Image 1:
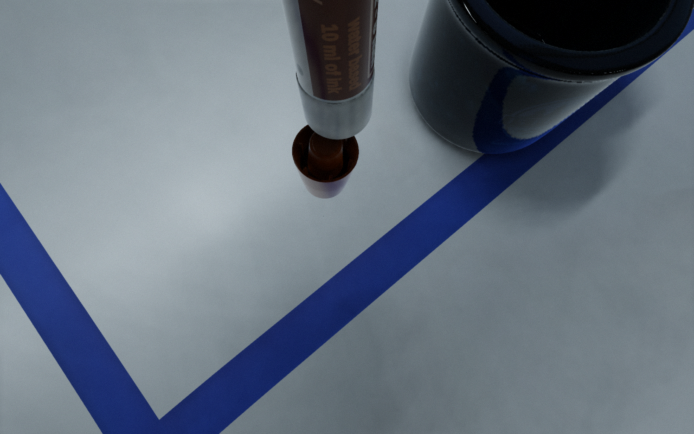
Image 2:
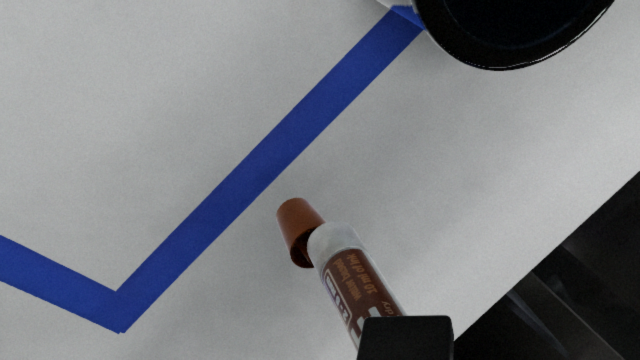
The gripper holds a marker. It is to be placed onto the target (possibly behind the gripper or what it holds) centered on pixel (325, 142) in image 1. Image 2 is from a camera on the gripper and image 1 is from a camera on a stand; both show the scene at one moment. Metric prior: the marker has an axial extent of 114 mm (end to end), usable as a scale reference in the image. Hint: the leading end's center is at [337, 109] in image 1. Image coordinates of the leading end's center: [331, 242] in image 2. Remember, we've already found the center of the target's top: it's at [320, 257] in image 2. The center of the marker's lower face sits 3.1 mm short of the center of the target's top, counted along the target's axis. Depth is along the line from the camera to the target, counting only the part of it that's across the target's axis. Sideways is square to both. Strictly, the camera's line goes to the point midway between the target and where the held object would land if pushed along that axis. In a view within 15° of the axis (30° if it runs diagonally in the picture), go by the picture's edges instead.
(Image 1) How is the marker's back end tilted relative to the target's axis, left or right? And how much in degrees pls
Left, 5°
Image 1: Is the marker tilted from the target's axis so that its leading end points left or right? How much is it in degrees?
Right, 5°
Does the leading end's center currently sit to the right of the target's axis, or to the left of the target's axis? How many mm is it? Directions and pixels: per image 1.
Right, 3 mm
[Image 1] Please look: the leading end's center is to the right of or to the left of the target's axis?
Right
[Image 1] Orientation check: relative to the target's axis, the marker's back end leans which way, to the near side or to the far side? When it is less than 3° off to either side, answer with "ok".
Far side
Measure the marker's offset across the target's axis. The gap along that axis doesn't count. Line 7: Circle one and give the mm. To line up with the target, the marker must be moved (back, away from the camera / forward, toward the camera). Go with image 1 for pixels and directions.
Forward, toward the camera, 8 mm
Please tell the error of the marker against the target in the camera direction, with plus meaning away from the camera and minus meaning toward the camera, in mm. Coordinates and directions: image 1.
+8 mm
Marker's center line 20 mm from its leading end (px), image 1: [334, 58]
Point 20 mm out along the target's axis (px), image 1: [326, 104]
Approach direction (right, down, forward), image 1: [-0.06, 0.24, 0.97]
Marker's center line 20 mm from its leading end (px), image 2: [351, 277]
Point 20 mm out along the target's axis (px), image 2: [343, 294]
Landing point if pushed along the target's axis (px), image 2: [328, 237]
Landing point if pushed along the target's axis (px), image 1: [337, 115]
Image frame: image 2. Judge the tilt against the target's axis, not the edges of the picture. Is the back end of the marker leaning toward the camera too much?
Yes
